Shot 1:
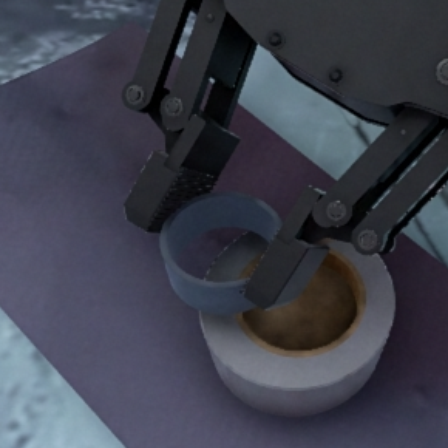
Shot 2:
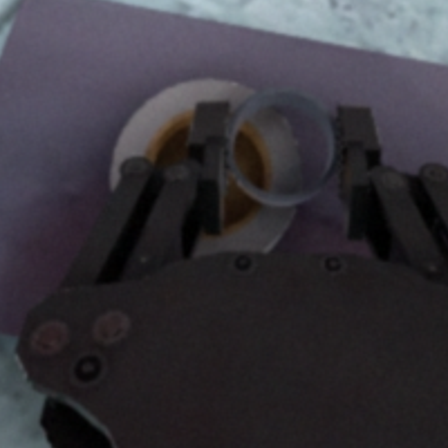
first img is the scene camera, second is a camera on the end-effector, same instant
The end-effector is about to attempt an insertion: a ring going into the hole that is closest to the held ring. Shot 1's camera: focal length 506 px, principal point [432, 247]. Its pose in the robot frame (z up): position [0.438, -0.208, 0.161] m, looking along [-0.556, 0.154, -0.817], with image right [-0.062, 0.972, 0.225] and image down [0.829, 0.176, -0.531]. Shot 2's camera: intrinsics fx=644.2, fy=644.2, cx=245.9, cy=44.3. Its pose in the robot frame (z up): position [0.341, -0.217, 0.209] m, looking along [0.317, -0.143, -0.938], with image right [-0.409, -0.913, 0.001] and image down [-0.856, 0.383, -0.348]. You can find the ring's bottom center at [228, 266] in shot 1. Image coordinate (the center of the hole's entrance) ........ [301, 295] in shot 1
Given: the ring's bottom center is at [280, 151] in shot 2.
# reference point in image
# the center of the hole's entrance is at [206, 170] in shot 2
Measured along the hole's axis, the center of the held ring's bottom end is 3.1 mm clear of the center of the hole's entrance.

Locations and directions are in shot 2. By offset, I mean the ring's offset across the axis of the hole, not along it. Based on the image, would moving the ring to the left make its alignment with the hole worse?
No
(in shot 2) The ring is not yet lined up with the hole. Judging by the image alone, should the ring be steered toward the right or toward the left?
Toward the left
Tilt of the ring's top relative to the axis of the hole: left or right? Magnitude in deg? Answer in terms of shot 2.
left, 0.9°
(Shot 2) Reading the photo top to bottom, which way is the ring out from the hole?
Toward the top
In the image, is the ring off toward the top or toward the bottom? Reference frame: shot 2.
Top
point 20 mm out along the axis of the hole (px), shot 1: [302, 259]
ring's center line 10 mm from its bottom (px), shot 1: [226, 246]
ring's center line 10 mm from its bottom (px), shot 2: [282, 145]
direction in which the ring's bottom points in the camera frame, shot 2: [0.01, 0.31, 0.95]
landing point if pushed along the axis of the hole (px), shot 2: [280, 153]
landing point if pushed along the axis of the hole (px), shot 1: [229, 271]
